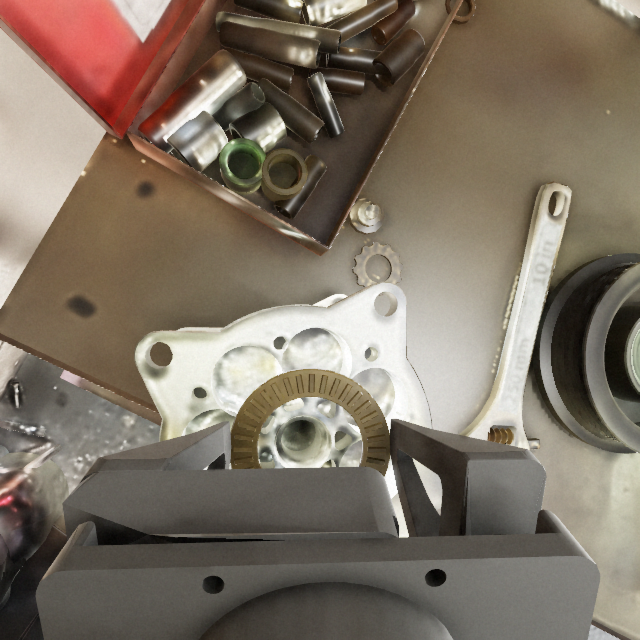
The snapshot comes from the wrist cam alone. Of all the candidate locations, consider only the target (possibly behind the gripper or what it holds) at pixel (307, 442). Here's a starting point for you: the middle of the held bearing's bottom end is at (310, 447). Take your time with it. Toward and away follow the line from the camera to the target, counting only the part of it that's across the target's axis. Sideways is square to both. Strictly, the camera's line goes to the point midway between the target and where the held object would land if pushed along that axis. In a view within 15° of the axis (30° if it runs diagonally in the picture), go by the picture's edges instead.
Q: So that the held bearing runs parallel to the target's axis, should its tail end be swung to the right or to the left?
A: Right

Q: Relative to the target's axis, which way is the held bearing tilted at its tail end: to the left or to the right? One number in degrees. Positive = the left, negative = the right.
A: 9

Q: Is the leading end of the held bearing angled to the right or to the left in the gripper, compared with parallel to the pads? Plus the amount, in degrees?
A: Hard to tell from this view: probably between 16° left and 13° right. I'd look again from closer, or from another side.
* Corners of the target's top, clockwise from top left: (126, 338), (410, 275), (466, 533), (195, 622)
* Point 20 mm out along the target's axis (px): (315, 455)
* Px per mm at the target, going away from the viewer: 2.3
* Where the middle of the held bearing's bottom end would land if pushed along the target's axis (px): (306, 441)
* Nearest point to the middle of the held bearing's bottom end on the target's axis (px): (311, 448)
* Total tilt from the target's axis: 9°
